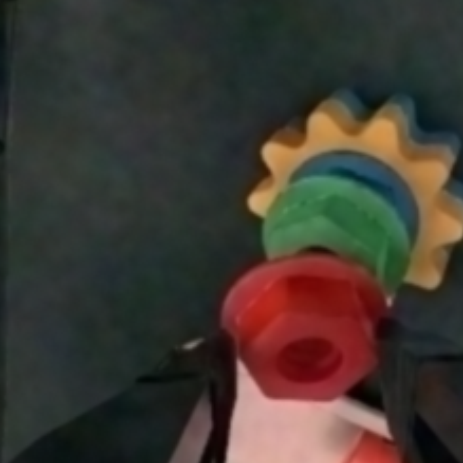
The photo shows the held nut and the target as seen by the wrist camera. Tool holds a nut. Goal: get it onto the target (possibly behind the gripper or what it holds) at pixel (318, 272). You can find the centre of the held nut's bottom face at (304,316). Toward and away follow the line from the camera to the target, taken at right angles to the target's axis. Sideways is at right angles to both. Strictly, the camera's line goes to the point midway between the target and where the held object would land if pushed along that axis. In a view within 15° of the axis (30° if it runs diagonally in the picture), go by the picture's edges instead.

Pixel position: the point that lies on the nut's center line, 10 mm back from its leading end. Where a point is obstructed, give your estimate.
(308,351)
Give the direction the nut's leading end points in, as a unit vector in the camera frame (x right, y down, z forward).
[-0.01, -0.63, 0.78]
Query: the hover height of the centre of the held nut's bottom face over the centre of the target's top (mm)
9.7
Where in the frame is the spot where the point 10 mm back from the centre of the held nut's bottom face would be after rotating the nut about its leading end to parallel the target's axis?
(288,345)
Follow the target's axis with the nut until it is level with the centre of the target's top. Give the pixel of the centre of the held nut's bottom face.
(319,291)
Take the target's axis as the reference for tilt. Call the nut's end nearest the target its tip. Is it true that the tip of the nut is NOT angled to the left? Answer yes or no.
no
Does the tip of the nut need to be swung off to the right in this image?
Yes.
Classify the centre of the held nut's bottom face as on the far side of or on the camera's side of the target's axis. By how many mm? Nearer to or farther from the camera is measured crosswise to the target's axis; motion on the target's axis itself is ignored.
4.3 mm to the far side
